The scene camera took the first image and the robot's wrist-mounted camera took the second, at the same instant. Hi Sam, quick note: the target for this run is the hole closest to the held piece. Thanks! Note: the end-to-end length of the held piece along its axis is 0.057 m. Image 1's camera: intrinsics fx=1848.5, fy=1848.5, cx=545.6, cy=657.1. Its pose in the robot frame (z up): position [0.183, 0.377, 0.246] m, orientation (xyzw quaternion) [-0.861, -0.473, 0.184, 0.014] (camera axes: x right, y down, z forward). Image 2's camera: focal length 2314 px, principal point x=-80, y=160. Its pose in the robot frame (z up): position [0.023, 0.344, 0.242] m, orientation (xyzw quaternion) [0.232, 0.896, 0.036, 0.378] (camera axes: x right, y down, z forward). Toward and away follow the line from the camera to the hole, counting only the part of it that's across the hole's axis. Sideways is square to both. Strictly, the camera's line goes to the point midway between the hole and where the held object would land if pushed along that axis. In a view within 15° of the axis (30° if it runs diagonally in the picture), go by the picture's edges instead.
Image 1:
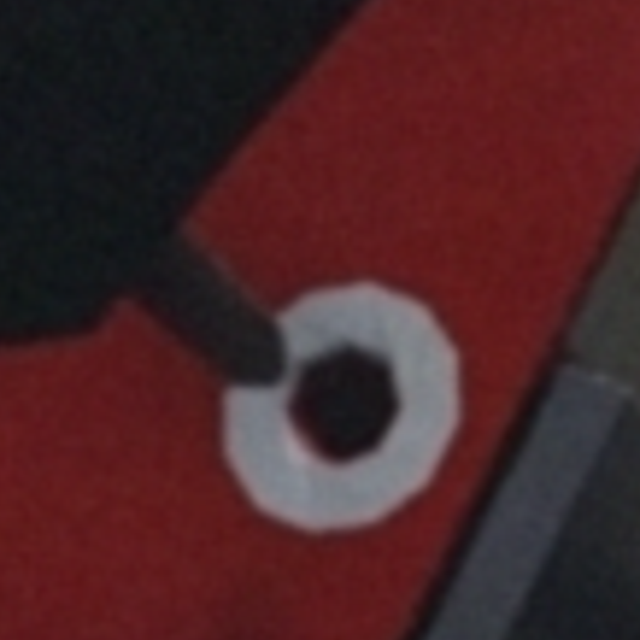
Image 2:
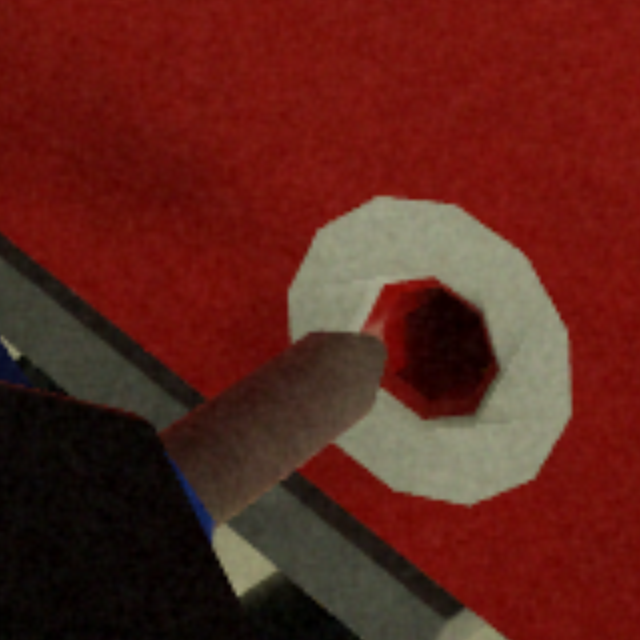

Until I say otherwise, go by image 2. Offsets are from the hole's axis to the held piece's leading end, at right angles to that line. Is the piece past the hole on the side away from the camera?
No
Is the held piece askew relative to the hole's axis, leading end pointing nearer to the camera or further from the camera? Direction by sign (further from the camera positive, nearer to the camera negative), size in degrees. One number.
0.7
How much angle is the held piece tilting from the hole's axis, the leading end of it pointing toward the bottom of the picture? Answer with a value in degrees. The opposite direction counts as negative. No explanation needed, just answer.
-3.3
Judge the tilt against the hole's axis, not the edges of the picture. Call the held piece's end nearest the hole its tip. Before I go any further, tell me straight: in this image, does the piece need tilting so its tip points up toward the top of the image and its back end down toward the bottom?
No
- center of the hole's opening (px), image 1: x=339, y=406
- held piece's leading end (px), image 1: x=274, y=375
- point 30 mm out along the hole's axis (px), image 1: x=148, y=253
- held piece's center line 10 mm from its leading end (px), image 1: x=217, y=320
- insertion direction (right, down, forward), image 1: [0.30, 0.20, 0.93]
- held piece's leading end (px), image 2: x=372, y=349
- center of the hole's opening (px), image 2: x=423, y=351
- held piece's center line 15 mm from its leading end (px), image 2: x=245, y=439
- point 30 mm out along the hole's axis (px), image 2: x=145, y=515
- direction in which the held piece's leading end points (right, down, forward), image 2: [0.62, -0.28, 0.73]
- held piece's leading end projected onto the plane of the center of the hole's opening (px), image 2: x=428, y=317
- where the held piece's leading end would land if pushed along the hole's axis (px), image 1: x=312, y=404
